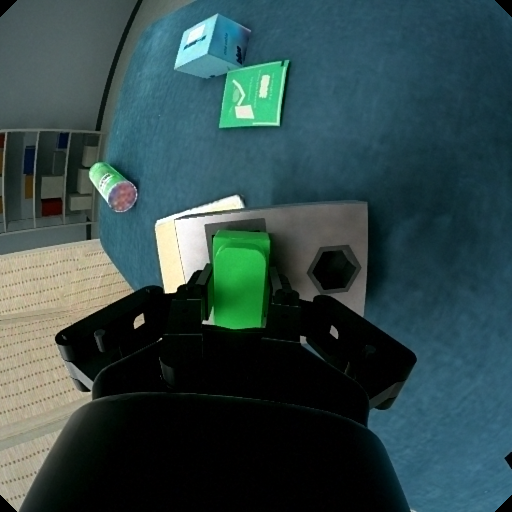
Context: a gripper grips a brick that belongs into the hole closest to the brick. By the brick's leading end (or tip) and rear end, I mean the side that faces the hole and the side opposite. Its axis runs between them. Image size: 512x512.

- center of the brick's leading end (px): [240, 277]
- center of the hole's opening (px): [241, 278]
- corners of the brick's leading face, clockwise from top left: [218, 229], [267, 232], [260, 318], [217, 316]
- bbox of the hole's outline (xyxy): [211, 230, 268, 319]
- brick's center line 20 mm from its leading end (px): [239, 289]
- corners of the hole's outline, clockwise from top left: [211, 235], [260, 230], [268, 317], [224, 319]
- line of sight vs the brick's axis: 22°
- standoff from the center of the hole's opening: 3.2 mm
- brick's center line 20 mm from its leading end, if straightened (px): [237, 289]
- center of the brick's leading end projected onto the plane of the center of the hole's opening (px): [241, 275]
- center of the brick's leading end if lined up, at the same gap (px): [240, 280]
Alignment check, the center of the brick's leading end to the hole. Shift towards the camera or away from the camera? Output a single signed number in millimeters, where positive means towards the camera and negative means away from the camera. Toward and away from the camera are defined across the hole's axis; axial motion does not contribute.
-1.8
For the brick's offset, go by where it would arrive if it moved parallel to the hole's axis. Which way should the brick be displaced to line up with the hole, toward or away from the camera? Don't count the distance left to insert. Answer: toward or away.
away
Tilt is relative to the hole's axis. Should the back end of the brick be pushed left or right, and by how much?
Left, 4°
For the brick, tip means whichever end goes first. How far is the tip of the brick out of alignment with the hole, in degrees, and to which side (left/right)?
4 degrees, left
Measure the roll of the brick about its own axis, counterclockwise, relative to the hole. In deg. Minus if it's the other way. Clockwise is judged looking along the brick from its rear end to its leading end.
-9
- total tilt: 4°
